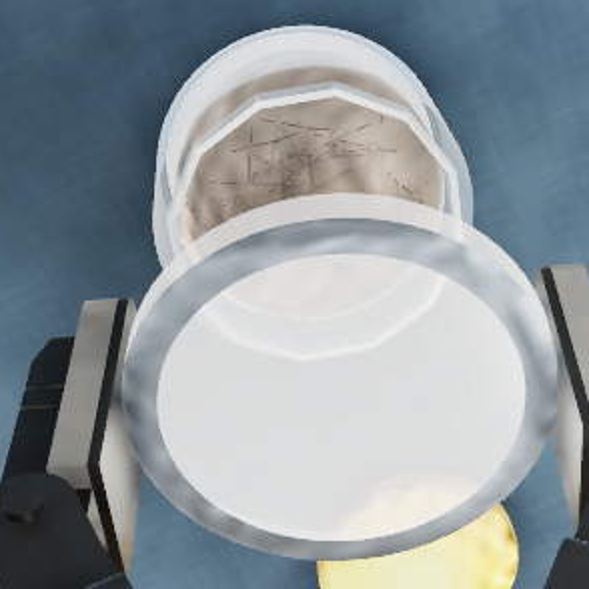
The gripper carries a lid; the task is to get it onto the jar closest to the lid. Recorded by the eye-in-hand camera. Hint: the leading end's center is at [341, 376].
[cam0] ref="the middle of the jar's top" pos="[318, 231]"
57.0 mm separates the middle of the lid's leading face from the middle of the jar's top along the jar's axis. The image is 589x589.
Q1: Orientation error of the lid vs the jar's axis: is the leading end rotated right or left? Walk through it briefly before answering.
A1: Leading end at [341, 376]
10 mm back along its center line: [343, 421]
If it were straight, that would be at [349, 413]
The difference has a component of 7.5 px left
At about 7.24 px/mm, that's 7.5 / 7.24 = 1.0 mm
Its rear end leans asin(1.0 / 10) = 6° that way, so its leading end points right
=> right
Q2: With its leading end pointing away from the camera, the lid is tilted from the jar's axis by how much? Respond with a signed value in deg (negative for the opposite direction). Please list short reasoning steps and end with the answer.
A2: Leading end at [341, 376]
10 mm back along its center line: [343, 421]
If it were straight, that would be at [349, 413]
The difference has a component of 6.9 px away from the camera
At about 6.1 px/mm, that's 6.9 / 6.1 = 1.1 mm
Its rear end leans asin(1.1 / 10) = 6° that way, so its leading end points toward the camera
=> -6
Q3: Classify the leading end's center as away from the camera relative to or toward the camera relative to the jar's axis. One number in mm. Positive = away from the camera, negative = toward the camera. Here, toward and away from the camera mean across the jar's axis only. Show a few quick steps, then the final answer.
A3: Leading end at [341, 376], jar at [318, 231]
Gap along the axis ≈ 57.0 mm
Pushed straight on, it lands at [306, 217]
Its miss has a component of 16.1 px toward the camera
Scale that way ≈ 4.93 px/mm
Offset = 16.1 / 4.93 = 3.3 mm
=> -3.3
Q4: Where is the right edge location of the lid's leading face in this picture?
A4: [551, 341]
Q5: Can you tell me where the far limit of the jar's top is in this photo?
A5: [347, 357]
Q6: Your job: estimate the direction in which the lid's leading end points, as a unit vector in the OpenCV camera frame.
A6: [-0.07, -0.52, 0.85]
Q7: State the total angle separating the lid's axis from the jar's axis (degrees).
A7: 9
